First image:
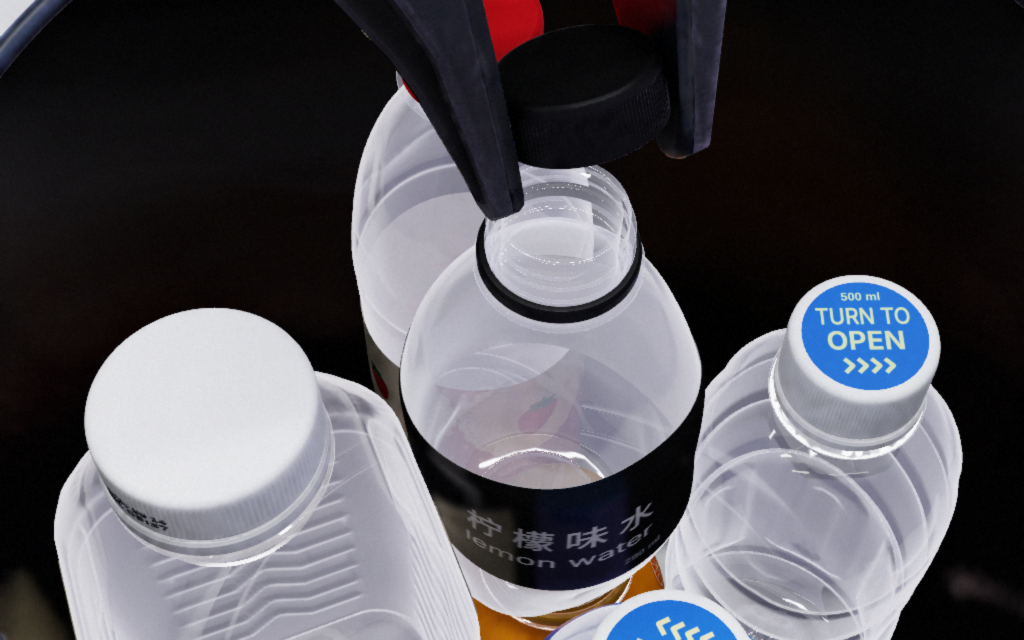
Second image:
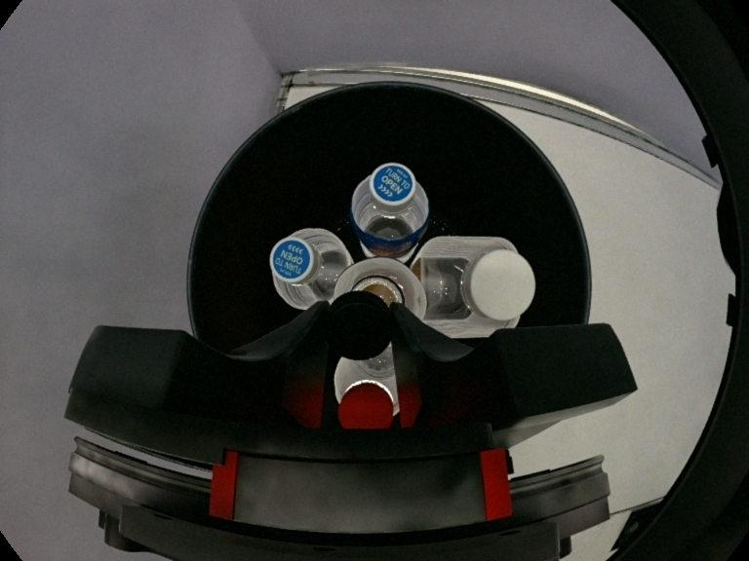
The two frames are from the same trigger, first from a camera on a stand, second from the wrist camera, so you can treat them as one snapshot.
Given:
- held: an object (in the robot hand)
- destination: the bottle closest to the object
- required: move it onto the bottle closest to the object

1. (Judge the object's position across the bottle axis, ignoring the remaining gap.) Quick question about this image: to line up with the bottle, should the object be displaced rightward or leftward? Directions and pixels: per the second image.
It should be displaced rightward.

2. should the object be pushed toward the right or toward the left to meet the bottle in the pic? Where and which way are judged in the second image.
toward the right

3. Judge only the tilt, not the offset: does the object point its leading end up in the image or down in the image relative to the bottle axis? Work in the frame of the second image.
Up

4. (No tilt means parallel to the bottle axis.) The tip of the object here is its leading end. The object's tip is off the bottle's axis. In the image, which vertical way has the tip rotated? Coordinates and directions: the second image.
Up

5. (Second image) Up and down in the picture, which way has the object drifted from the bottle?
Down

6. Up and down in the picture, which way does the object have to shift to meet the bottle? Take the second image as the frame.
Up

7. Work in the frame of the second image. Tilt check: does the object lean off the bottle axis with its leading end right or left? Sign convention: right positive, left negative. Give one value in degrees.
-5

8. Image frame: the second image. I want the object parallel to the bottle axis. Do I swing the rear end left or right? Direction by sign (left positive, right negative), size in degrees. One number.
5
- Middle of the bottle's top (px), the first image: [562, 209]
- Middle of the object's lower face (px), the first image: [584, 122]
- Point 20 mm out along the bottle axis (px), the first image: [567, 134]
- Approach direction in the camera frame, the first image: [-0.01, 0.55, 0.84]
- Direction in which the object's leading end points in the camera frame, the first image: [0.21, 0.78, 0.60]
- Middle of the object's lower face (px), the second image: [358, 320]
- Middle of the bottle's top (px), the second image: [374, 304]
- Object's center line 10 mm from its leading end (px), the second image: [358, 331]
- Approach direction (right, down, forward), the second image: [0.06, 0.04, 1.00]
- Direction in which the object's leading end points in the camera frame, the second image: [-0.03, -0.34, 0.94]
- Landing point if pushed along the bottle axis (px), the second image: [361, 318]
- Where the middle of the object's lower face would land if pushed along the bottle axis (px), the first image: [579, 171]

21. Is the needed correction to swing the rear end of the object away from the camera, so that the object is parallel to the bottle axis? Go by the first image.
No

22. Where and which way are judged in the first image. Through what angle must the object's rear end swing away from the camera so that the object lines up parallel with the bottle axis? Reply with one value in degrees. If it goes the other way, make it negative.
-18
